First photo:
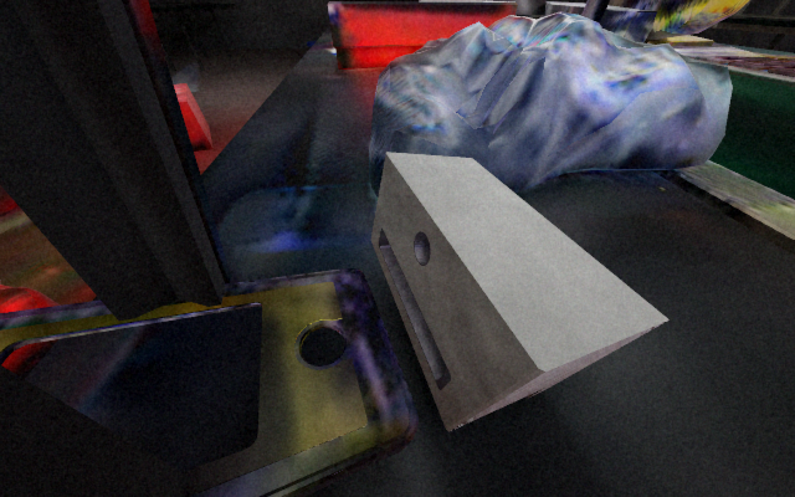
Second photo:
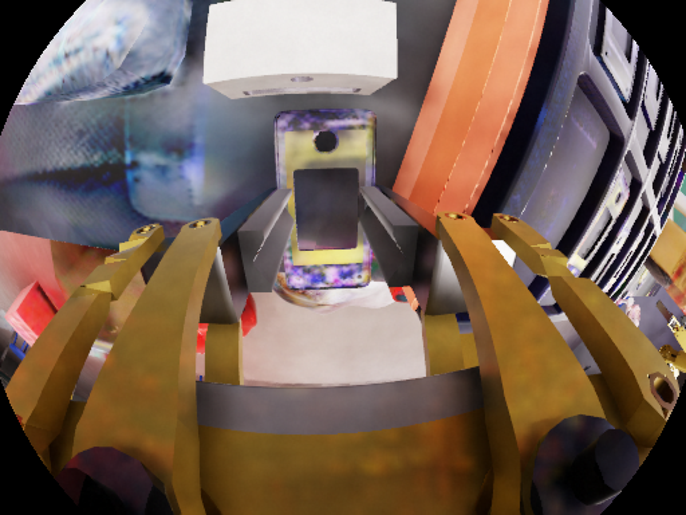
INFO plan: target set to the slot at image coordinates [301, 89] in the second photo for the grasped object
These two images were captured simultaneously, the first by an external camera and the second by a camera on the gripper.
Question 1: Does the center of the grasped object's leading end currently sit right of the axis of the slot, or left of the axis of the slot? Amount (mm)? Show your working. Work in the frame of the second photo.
Leading end at (325, 109), slot at (301, 89)
Gap along the axis ≈ 11.0 mm
Pushed straight in, it lands at (325, 89)
Its miss has a component of 23.4 px right
Scale that way ≈ 2.0 px/mm
Offset = 23.4 / 2.0 = 11.7 mm
=> right, 11.7 mm
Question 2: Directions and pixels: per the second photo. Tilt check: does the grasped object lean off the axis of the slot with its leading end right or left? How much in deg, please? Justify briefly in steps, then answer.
Leading end at (325, 109)
50 mm back along its center line: (326, 202)
If it were straight, that would be at (325, 202)
The difference has a component of 1.3 px right
At about 1.85 px/mm, that's 1.3 / 1.85 = 0.7 mm
Its back end leans asin(0.7 / 50) = 1° that way, so its leading end points left
=> left, 1°
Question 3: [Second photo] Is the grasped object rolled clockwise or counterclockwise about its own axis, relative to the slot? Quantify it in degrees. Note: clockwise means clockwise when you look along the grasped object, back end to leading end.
counterclockwise, 5°
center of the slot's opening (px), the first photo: (404, 292)
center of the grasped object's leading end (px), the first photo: (384, 333)
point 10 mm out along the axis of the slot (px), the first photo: (376, 297)
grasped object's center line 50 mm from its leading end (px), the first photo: (158, 391)
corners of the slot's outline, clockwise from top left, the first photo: (383, 231), (447, 369), (436, 382), (379, 247)
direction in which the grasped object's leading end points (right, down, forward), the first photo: [0.91, -0.10, 0.39]
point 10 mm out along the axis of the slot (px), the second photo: (301, 107)
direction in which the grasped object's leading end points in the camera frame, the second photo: [0.00, -0.90, -0.44]
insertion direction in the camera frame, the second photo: [0.01, -0.90, -0.44]
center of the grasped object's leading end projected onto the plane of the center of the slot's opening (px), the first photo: (418, 325)
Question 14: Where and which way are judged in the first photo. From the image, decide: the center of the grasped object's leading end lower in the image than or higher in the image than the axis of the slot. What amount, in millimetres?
lower, 10.7 mm
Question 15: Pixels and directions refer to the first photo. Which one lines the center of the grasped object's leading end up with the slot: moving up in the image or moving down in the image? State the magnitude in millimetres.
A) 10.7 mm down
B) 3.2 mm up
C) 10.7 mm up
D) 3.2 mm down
C
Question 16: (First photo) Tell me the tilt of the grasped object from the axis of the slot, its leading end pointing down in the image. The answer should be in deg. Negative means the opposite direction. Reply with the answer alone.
-1
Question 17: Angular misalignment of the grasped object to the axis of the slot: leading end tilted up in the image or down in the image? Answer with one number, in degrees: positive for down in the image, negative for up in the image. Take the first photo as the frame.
-1
